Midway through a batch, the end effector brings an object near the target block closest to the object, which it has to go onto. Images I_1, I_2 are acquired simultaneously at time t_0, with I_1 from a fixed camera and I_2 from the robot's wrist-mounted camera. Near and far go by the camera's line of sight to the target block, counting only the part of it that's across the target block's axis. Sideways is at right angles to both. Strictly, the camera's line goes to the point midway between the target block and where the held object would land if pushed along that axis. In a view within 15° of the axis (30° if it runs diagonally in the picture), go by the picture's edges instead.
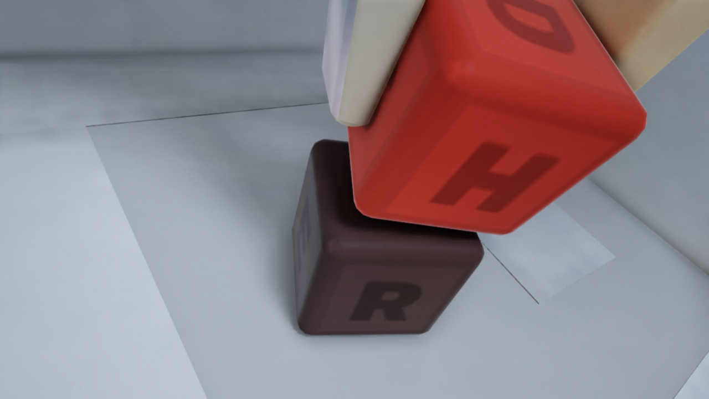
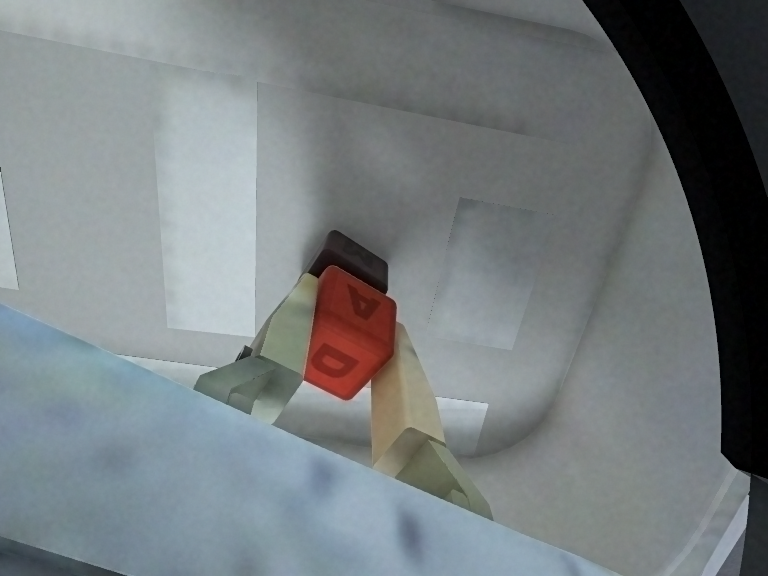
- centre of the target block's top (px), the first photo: (396, 188)
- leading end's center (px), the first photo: (420, 162)
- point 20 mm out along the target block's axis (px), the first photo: (432, 109)
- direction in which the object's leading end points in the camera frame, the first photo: [-0.35, 0.55, 0.76]
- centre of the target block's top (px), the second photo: (337, 299)
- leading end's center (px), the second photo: (344, 306)
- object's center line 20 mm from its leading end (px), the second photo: (338, 337)
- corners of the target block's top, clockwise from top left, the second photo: (324, 251), (387, 290), (348, 343), (287, 307)
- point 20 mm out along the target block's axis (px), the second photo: (331, 320)
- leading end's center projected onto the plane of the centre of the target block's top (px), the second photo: (345, 300)
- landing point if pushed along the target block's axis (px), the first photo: (409, 184)

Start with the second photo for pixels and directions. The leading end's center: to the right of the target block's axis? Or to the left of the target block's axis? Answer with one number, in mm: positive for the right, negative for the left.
3.9

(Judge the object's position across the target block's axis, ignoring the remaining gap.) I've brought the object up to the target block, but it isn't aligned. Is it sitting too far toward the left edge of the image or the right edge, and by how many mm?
The right edge, 3.9 mm

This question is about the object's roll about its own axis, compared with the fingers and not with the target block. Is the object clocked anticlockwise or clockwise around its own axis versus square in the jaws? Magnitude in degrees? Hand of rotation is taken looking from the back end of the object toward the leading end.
1° clockwise

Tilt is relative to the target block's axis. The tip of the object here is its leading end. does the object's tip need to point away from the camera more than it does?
yes
